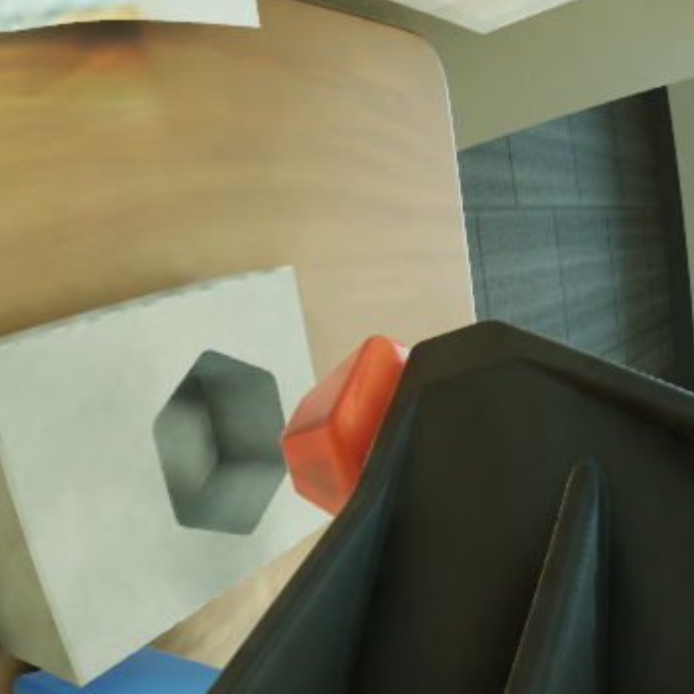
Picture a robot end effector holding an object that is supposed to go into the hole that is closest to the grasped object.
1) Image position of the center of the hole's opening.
[228, 445]

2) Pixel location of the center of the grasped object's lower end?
[315, 449]

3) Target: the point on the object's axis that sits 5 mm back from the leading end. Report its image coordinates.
[343, 447]

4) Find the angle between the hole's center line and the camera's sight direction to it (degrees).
43°

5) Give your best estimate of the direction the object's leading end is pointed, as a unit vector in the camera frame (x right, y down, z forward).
[-0.84, 0.07, 0.53]

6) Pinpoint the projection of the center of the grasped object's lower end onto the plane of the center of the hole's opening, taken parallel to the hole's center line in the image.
[216, 446]

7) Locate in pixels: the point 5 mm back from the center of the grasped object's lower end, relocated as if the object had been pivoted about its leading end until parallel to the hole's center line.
[343, 450]

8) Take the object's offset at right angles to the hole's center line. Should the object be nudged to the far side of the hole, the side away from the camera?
Yes

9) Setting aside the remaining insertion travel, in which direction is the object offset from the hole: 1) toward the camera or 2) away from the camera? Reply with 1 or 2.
1

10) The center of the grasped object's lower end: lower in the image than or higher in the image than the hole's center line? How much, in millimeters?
lower, 0.3 mm

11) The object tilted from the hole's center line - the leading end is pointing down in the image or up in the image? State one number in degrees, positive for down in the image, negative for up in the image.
5
